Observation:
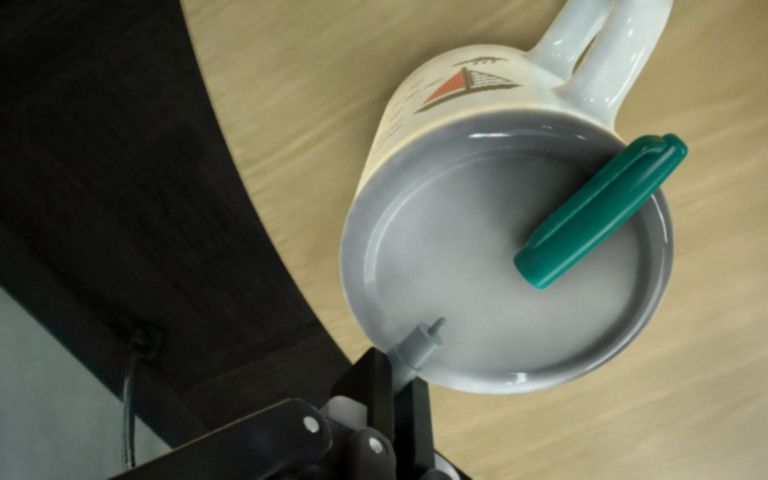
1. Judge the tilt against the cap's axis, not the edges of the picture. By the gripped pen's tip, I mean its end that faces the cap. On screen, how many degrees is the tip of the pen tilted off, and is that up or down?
5°, up
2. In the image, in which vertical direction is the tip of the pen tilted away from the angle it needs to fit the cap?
Up
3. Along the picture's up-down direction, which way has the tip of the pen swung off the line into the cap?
Upward
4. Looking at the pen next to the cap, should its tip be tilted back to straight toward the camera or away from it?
Its tip should be tilted back toward the camera.
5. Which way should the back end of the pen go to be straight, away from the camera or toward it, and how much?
Away from the camera, 10 degrees.
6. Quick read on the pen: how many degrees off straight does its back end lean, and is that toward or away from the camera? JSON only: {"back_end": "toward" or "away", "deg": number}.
{"back_end": "toward", "deg": 10}
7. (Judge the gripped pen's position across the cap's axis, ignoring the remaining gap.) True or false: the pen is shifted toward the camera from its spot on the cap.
True
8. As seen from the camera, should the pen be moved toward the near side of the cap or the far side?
far
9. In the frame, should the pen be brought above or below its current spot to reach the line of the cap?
Below
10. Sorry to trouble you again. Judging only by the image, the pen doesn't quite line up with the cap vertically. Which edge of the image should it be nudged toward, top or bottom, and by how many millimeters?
Bottom, 5.8 mm
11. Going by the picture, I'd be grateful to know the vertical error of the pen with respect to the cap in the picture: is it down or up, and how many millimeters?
Up, 5.8 mm
